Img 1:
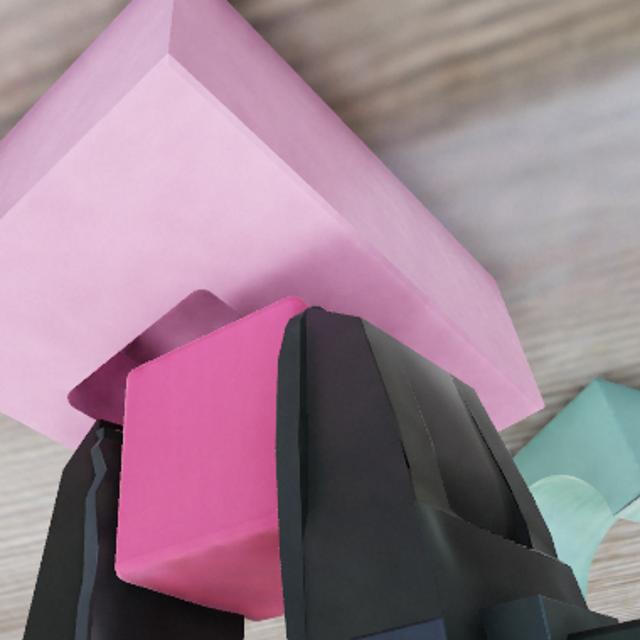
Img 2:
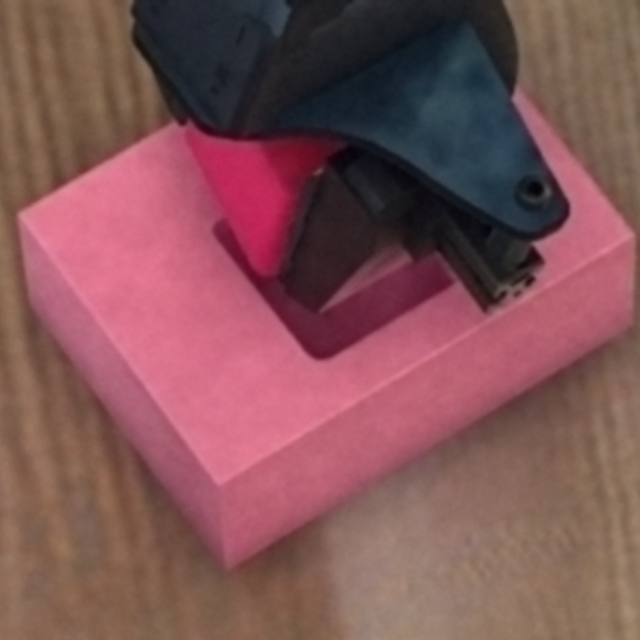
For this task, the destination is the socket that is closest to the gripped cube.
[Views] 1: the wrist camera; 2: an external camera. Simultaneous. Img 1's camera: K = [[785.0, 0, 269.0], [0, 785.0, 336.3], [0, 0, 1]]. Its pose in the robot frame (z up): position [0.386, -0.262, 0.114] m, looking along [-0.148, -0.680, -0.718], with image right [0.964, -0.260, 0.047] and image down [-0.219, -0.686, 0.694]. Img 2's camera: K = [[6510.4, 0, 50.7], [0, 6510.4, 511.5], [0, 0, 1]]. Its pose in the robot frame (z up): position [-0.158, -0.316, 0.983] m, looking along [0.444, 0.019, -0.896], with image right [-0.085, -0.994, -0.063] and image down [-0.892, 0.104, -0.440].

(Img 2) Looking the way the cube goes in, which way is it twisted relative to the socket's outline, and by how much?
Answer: Clockwise, 7°

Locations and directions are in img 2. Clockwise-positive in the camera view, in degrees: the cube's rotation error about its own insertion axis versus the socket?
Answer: 7°

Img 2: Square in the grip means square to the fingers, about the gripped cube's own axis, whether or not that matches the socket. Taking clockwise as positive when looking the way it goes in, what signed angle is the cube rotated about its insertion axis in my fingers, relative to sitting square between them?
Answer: 10°

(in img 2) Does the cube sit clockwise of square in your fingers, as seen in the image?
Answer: Yes

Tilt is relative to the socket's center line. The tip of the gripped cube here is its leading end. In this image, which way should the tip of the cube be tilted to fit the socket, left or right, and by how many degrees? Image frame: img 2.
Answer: Right, 12 degrees

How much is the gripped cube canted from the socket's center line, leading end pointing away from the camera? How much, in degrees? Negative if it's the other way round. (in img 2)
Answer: 2

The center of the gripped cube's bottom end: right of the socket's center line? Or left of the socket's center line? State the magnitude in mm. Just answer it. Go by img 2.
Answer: Left, 6.8 mm

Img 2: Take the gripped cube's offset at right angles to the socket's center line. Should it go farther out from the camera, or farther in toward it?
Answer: Farther in toward the camera, 10.9 mm.

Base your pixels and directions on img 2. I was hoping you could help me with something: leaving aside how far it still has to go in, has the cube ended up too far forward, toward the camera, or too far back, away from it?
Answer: back
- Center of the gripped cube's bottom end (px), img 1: (267, 377)
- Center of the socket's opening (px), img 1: (207, 398)
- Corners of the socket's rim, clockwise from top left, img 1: (56, 398), (201, 285), (353, 398), (211, 485)
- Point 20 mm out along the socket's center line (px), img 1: (205, 508)
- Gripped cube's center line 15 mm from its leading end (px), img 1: (273, 474)
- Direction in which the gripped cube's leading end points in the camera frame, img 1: [-0.05, -0.83, 0.56]
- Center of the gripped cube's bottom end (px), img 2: (299, 179)
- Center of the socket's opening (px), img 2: (344, 247)
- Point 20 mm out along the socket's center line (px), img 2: (341, 189)
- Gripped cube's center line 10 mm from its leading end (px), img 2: (310, 152)
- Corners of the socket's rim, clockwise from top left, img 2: (208, 227), (373, 129), (480, 268), (314, 368)
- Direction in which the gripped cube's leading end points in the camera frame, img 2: [-0.14, 0.41, 0.90]
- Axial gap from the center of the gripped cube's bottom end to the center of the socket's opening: 4.3 mm
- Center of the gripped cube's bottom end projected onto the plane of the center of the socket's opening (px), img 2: (300, 192)
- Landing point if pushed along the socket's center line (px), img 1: (266, 356)

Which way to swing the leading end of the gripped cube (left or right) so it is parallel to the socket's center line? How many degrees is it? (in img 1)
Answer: Right, 1 degree
